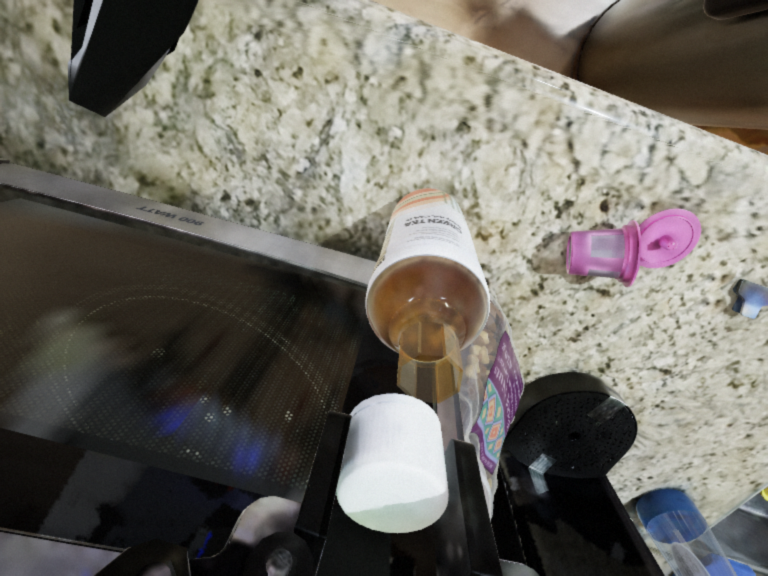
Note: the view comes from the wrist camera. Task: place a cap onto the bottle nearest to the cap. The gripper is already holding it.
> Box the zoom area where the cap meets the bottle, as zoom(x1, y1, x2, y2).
zoom(290, 320, 500, 530)
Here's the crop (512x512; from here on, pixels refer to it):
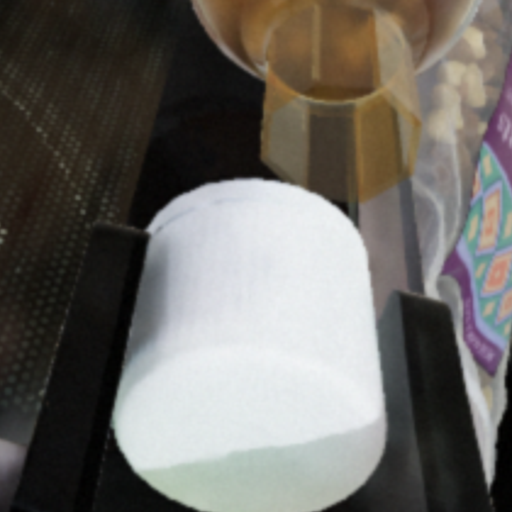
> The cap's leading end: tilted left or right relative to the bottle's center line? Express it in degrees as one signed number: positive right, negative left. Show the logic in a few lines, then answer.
Leading end at (252, 263)
20 mm back along its center line: (240, 405)
If it were straight, that would be at (239, 404)
The difference has a component of 1.0 px right
At about 8.84 px/mm, that's 1.0 / 8.84 = 0.1 mm
Its tail end leans asin(0.1 / 20) = 0° that way
=> 0
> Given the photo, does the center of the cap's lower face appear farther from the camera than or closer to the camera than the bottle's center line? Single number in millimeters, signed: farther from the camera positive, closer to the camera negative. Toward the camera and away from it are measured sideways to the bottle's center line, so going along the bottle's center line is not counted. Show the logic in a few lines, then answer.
Leading end at (252, 263), bottle at (339, 142)
Gap along the axis ≈ 22.6 mm
Pushed straight on, it lands at (262, 149)
Its miss has a component of 11.0 px farther from the camera
Scale that way ≈ 5.02 px/mm
Offset = 11.0 / 5.02 = 2.2 mm
=> 2.2
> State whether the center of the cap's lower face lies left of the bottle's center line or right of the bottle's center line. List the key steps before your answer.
Leading end at (252, 263), bottle at (339, 142)
Gap along the axis ≈ 22.6 mm
Pushed straight on, it lands at (262, 149)
Its miss has a component of 76.4 px left
Scale that way ≈ 6.45 px/mm
Offset = 76.4 / 6.45 = 11.8 mm
=> left
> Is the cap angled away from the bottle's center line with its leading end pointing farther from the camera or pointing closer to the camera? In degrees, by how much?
closer, 1 degree
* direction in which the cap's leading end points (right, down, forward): [0.09, -0.46, 0.89]
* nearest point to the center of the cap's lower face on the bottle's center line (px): (342, 257)
